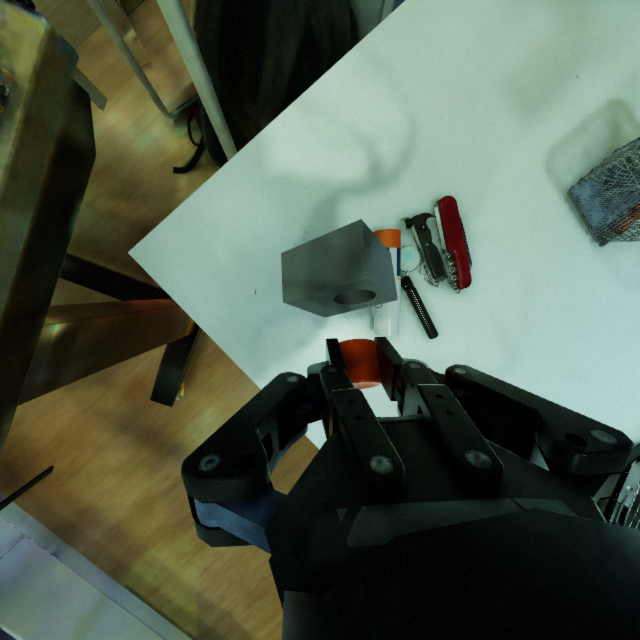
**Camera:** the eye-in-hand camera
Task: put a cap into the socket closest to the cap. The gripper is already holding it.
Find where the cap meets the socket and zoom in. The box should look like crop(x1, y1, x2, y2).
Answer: crop(250, 240, 410, 400)
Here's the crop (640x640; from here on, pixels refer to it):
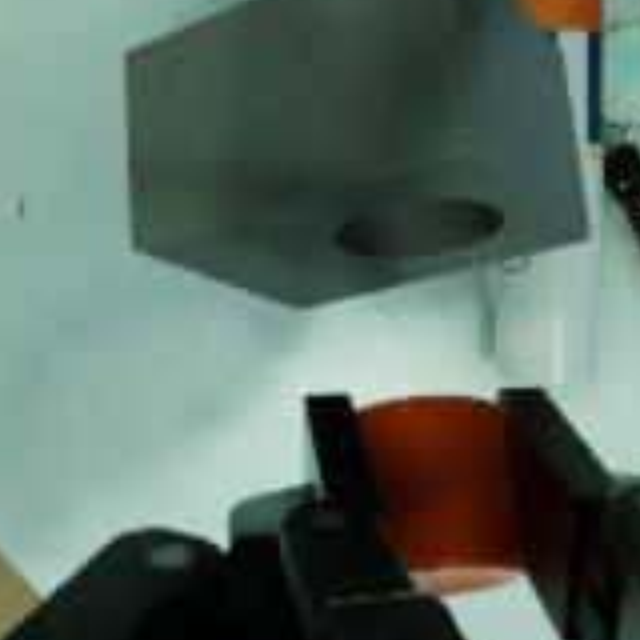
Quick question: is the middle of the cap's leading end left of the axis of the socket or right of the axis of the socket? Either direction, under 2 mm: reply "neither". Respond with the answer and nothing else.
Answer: left
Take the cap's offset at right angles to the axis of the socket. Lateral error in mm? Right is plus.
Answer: -3.4 mm
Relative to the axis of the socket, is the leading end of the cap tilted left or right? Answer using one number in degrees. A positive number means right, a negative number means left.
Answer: -0.8
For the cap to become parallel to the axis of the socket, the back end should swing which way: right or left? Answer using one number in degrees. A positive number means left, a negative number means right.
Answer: 0.8
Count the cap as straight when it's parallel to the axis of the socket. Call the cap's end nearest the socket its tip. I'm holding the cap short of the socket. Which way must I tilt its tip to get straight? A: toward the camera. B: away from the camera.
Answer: A
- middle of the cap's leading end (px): (417, 423)
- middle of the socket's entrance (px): (418, 230)
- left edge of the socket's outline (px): (334, 240)
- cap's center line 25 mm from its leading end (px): (436, 582)
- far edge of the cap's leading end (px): (421, 447)
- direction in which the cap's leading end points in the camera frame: [-0.06, -0.92, 0.40]
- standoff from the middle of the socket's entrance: 3.21 cm
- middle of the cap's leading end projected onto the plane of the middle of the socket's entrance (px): (397, 232)
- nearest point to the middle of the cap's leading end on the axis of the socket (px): (439, 421)
